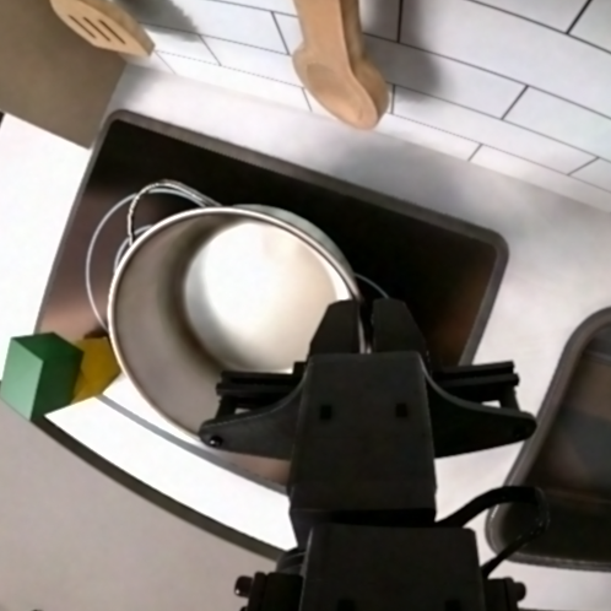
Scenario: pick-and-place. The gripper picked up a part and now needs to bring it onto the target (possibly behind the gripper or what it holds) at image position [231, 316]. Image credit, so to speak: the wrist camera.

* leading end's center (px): (258, 303)
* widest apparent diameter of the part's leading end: 177 px
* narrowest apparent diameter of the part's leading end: 158 px
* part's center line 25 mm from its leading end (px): (246, 321)
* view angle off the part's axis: 25°
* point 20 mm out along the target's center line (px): (220, 320)
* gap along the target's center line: 18.3 mm
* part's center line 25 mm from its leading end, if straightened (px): (244, 306)
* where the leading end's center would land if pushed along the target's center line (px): (266, 300)
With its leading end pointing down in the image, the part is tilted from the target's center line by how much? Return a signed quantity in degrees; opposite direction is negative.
-16
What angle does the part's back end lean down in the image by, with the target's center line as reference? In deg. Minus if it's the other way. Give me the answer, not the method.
16
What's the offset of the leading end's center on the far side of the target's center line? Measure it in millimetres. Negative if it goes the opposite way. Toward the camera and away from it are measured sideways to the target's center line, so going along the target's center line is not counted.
-23.0
